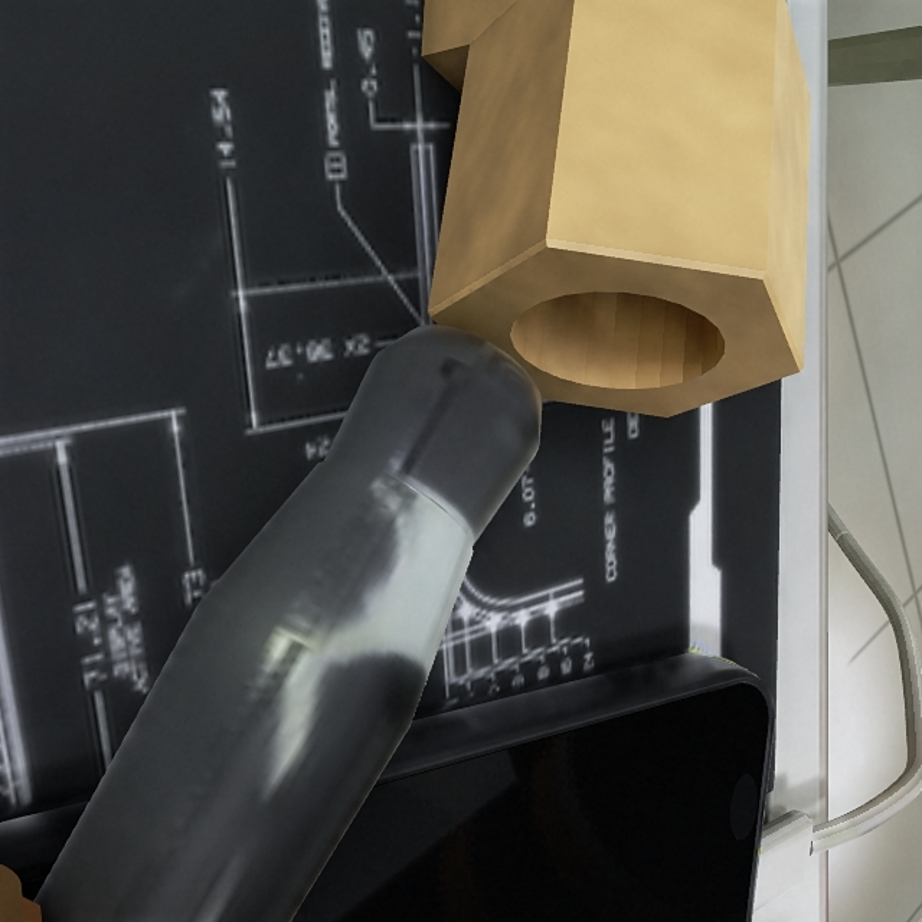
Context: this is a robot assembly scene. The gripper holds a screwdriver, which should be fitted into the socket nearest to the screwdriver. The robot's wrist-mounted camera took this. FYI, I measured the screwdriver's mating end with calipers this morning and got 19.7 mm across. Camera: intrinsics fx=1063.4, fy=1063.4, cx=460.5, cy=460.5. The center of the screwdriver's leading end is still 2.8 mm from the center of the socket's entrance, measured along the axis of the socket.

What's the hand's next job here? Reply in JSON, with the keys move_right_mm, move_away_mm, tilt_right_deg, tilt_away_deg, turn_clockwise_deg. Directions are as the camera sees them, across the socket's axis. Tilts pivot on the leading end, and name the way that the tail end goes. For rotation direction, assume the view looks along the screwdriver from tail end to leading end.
{"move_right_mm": 13.7, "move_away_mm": -4.6, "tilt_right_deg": 19, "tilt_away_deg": 6, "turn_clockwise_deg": 0}
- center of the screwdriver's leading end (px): [472, 375]
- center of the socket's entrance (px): [616, 344]
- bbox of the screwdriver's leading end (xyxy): [400, 320, 547, 425]
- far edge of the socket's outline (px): [604, 387]
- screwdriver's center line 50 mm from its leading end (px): [203, 844]
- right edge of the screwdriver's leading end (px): [547, 407]
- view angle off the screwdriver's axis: 63°
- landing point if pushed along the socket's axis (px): [476, 350]
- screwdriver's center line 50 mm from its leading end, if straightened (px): [398, 908]
